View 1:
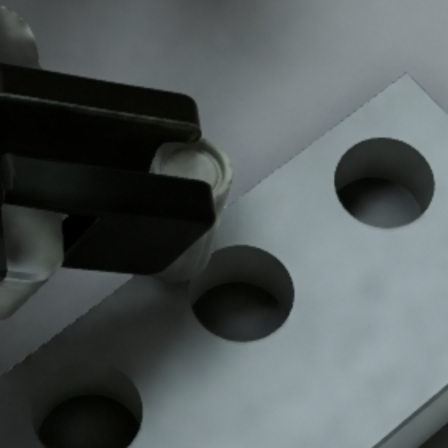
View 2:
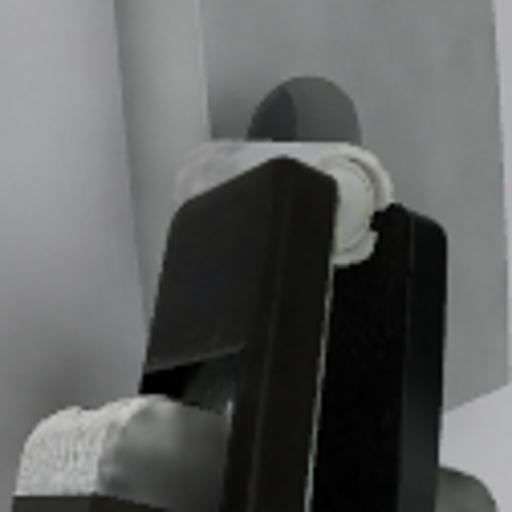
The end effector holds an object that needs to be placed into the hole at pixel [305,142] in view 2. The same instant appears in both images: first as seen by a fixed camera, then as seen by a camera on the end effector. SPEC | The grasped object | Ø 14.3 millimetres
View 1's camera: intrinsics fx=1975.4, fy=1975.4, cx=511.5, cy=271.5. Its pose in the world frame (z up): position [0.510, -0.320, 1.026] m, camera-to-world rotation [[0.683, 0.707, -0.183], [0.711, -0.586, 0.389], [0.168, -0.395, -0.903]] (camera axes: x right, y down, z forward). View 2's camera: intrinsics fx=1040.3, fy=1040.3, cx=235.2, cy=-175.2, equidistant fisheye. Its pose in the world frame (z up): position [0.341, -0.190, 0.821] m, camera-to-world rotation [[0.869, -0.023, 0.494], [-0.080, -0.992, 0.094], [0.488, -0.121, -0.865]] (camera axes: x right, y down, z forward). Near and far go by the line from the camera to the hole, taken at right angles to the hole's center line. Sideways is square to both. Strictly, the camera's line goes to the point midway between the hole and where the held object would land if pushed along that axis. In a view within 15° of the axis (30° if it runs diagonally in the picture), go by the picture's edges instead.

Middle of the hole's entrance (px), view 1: [241, 293]
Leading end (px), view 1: [170, 247]
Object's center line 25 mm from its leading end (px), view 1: [190, 177]
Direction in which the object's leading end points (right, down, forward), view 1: [-0.28, 0.45, 0.85]
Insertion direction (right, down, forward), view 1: [-0.17, 0.40, 0.90]
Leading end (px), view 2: [220, 194]
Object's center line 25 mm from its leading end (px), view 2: [330, 204]
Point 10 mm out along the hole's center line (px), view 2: [347, 152]
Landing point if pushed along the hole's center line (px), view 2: [215, 192]
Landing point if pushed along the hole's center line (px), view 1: [170, 250]
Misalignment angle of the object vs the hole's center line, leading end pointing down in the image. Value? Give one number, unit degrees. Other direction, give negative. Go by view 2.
8
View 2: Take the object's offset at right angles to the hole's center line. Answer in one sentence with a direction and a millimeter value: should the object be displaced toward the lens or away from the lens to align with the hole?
It should be displaced 11.0 mm away from the lens.
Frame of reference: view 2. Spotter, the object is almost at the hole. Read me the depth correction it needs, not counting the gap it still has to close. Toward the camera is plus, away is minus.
-11.0 mm
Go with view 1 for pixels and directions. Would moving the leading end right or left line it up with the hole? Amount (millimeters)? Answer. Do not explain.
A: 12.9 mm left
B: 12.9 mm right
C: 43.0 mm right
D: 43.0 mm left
B
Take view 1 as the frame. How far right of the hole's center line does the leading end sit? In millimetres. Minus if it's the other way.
-12.9
